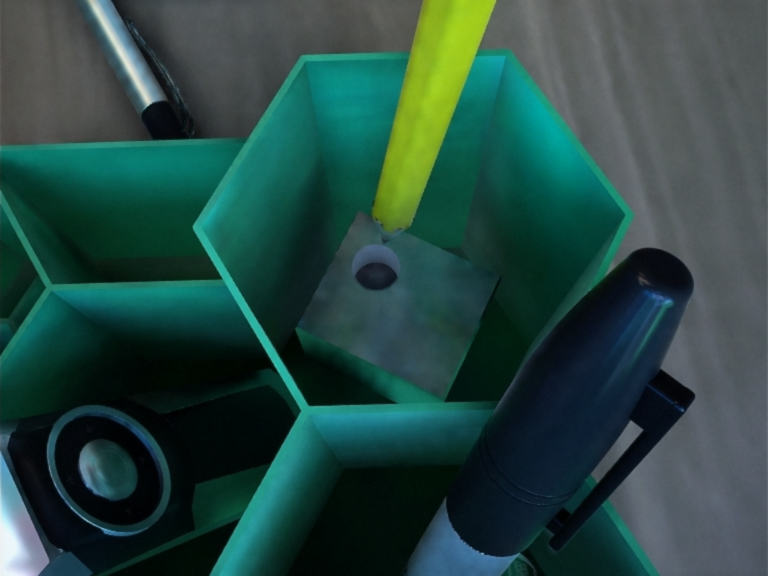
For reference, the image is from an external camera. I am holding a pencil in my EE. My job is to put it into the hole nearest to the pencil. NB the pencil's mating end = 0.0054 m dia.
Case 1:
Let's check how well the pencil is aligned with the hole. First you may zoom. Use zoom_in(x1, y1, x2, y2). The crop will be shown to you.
zoom_in(290, 160, 440, 310)
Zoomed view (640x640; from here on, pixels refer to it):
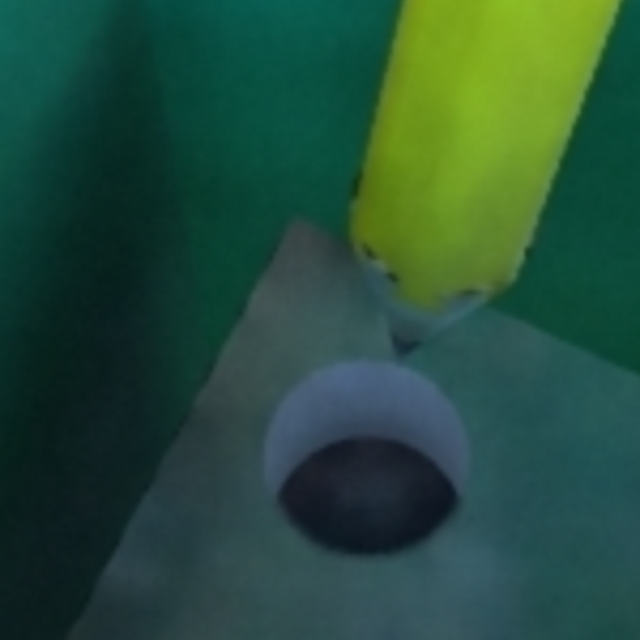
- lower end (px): [401, 350]
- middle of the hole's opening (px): [366, 457]
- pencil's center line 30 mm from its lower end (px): [484, 83]
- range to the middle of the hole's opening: 17.1 cm
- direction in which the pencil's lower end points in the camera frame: [-0.10, 0.27, 0.96]
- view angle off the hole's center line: 18°
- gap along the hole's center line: 0.0126 m
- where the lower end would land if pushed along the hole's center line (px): [401, 440]
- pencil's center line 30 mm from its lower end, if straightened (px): [404, 70]

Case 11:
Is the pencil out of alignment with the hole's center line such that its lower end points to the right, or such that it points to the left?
left

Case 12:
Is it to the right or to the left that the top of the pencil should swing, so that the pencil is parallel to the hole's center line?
left

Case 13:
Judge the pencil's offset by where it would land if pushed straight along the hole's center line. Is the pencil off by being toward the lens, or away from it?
Away from the lens, 0.8 mm.

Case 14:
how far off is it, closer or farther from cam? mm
farther, 0.8 mm
